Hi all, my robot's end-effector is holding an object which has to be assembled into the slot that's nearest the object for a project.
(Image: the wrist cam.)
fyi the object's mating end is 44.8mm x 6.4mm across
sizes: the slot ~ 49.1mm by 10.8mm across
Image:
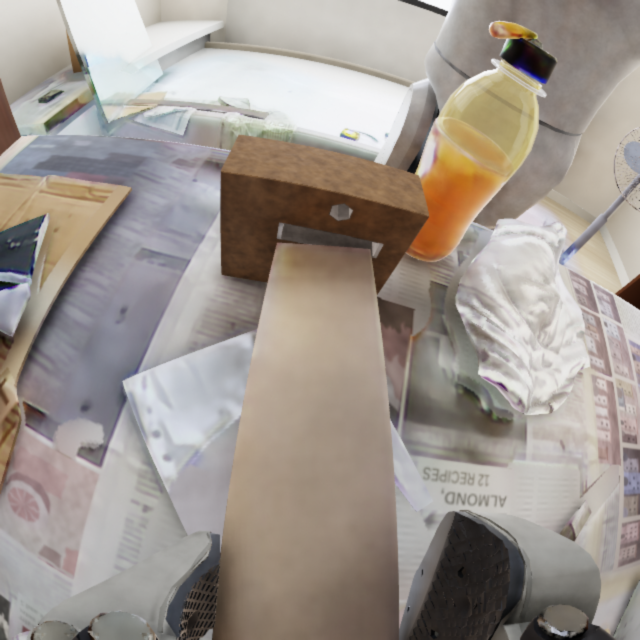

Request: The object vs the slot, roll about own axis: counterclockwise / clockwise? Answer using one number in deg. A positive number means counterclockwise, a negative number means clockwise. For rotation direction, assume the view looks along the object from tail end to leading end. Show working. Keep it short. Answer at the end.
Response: Across its leading end, its midline runs from x=277, y=246 to x=369, y=254
Matched to the slot, that would run from x=278, y=240 to x=367, y=259
So it's rolled about 9° counterclockwise
So: 9
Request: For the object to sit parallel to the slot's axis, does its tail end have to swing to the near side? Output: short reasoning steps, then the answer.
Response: If it were straight, the object would be seen about 48° from end-on
It's seen about 35° from end-on
Its tail end leans 48 - 35 = 13° to the near side, so its leading end points to the far side
So: No
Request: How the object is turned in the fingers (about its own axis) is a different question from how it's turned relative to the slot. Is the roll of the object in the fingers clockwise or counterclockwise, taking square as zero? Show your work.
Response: Across its leading end, its midline runs from x=277, y=246 to x=369, y=254
Square in the fingers, that would run from x=277, y=244 to x=369, y=255
So it's rolled about 2° counterclockwise
So: Counterclockwise
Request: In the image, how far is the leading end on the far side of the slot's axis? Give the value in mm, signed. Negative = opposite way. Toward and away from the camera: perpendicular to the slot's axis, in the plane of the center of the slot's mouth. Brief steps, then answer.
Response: Leading end at x=323, y=249, slot at x=330, y=240
Gap along the axis ≈ 8.8 mm
Pushed straight in, it lands at x=324, y=236
Its miss has a component of 3.6 px to the near side
Scale that way ≈ 1.38 px/mm
Offset = 3.6 / 1.38 = 2.6 mm
So: -2.6
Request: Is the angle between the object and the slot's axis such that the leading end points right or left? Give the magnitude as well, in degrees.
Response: Left, 1 degree
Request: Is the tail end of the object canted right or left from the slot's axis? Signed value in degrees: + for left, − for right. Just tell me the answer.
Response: -1
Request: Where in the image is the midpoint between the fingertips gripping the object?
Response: x=318, y=564
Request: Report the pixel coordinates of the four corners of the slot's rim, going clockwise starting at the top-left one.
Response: x=283, y=223, x=380, y=243, x=372, y=256, x=280, y=238
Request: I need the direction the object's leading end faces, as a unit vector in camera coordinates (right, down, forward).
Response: [0.03, -0.73, 0.68]
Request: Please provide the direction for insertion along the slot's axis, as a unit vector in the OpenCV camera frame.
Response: [0.06, -0.87, 0.50]
